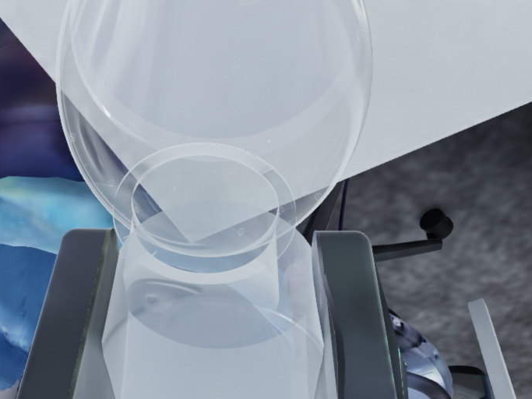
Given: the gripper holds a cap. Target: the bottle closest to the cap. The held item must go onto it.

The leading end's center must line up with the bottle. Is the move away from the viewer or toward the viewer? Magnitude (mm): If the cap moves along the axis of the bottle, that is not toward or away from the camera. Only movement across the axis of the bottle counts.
10.4 mm away

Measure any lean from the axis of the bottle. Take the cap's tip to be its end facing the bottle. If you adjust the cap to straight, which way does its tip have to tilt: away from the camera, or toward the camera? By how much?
Toward the camera, 3 degrees

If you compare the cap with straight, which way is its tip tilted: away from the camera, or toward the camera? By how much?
Away from the camera, 3 degrees

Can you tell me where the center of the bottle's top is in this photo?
(203,224)

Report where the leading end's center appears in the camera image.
(216,281)

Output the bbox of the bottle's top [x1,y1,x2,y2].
[112, 150, 296, 286]

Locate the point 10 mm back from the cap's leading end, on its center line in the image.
(214,333)

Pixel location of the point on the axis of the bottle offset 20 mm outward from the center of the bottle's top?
(198,309)

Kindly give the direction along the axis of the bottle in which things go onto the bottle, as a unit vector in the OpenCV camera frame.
[0.06, -0.70, 0.71]

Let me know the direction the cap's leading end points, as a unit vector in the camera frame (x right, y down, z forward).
[0.06, -0.66, 0.75]

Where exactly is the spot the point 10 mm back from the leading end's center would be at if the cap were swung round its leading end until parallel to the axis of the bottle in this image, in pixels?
(214,336)
